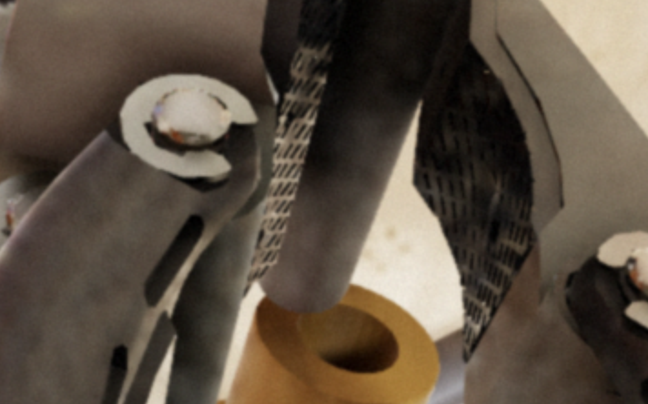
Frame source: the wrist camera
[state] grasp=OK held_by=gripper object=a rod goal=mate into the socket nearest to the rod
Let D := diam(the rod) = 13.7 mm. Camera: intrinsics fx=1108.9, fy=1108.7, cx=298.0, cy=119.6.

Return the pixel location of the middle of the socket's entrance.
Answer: (348, 337)
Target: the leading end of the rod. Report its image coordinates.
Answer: (302, 273)
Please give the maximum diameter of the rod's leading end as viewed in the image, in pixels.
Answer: 96 px
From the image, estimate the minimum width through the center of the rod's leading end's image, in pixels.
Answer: 79 px
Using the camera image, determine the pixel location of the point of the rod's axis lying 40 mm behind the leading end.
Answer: (362, 88)
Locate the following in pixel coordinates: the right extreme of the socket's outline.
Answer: (398, 355)
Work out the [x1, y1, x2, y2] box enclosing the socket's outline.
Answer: [297, 303, 399, 373]
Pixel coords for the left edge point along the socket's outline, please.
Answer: (298, 318)
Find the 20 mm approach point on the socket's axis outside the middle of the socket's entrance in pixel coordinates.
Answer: (389, 225)
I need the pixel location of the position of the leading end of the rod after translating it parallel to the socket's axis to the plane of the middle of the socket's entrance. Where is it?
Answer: (287, 317)
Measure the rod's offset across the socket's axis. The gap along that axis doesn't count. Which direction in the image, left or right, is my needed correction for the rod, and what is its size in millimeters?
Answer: Right, 9.4 mm
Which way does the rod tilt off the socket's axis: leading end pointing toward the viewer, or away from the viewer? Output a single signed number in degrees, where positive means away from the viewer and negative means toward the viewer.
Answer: 22
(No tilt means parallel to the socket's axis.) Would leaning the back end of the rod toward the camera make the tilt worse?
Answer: Yes
